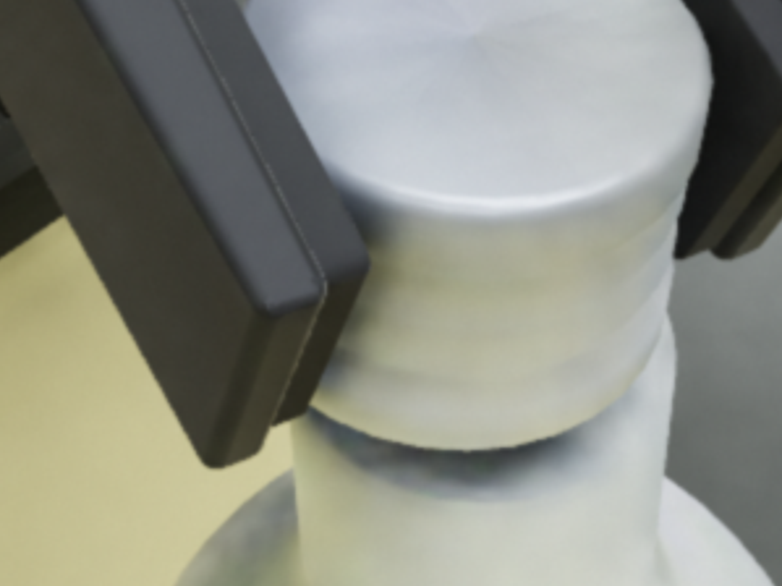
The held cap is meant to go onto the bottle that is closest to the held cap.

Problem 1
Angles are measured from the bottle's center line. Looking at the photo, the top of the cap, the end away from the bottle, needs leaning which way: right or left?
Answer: left
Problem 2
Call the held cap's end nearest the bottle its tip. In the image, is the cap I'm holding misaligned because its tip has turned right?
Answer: No
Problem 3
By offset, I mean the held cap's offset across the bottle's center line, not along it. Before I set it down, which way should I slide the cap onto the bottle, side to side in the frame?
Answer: Right
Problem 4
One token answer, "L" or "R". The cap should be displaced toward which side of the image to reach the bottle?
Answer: R
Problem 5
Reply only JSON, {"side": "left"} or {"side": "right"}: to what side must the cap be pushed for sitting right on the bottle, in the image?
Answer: {"side": "right"}
